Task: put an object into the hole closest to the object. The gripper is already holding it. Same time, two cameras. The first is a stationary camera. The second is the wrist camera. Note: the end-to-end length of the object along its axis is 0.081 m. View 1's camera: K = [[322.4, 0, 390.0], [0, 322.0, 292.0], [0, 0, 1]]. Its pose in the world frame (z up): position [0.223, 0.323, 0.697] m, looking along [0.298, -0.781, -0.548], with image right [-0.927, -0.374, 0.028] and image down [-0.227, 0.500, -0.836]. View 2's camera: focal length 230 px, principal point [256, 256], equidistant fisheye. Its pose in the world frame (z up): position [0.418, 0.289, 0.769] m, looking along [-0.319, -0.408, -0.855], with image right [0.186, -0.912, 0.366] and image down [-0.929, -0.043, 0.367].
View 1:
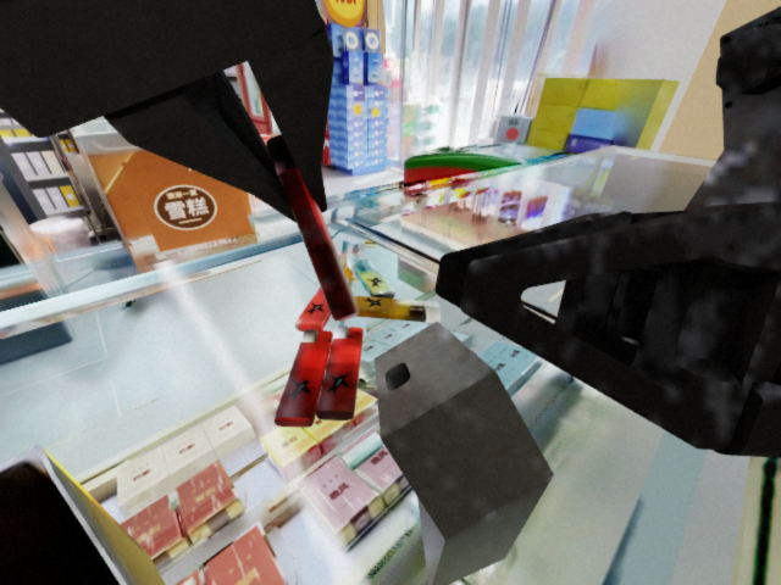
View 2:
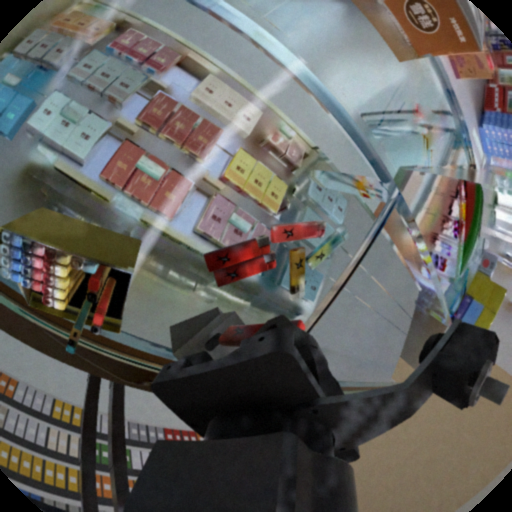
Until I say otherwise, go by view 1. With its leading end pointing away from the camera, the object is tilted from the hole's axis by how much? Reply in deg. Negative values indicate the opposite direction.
-11
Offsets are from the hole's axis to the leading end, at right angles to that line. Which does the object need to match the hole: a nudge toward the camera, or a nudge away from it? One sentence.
It needs a nudge toward the camera.
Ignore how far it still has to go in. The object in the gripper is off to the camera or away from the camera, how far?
Away from the camera, 5 mm.
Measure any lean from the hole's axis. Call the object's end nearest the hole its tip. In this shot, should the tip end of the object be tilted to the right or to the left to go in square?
It should be tilted to the right.
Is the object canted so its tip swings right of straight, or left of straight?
Left
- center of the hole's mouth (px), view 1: [397, 375]
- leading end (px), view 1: [348, 318]
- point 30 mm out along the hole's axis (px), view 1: [360, 315]
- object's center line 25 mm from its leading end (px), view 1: [327, 264]
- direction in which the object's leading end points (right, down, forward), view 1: [0.37, 0.93, -0.08]
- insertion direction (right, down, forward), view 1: [0.50, 0.85, 0.12]
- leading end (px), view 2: [226, 335]
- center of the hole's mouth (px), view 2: [214, 342]
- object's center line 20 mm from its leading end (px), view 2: [240, 335]
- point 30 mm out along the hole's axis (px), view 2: [225, 343]
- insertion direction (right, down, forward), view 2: [-0.53, 0.29, 0.80]
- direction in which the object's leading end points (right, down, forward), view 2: [-0.73, 0.25, 0.64]
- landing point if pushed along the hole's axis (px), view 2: [214, 335]
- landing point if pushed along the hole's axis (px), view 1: [385, 378]
